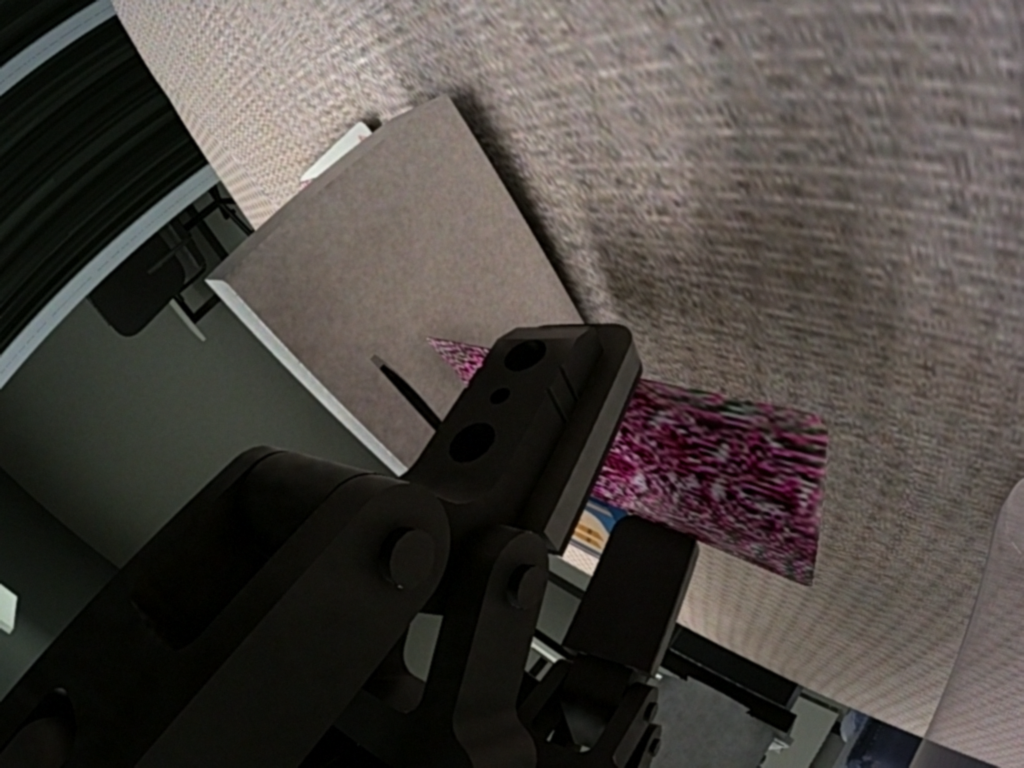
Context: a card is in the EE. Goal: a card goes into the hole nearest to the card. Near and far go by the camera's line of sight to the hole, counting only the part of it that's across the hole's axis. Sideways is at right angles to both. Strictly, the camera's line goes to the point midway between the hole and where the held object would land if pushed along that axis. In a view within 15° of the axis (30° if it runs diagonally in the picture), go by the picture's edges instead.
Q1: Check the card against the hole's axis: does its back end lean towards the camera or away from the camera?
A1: Away
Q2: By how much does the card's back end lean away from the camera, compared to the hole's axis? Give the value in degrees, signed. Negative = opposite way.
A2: 3
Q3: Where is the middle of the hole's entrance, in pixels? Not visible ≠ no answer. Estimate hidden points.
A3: (447, 435)
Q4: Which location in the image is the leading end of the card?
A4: (483, 410)
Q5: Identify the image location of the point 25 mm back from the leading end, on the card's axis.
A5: (554, 435)
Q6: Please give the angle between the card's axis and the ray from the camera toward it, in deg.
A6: 44
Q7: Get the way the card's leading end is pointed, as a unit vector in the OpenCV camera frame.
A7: [-0.69, -0.20, 0.70]
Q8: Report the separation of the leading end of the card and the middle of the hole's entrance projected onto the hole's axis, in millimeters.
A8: 10.8
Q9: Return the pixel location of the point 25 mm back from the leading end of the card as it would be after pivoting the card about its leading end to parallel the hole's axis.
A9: (550, 434)
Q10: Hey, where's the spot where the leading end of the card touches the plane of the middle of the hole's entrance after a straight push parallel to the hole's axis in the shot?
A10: (459, 401)
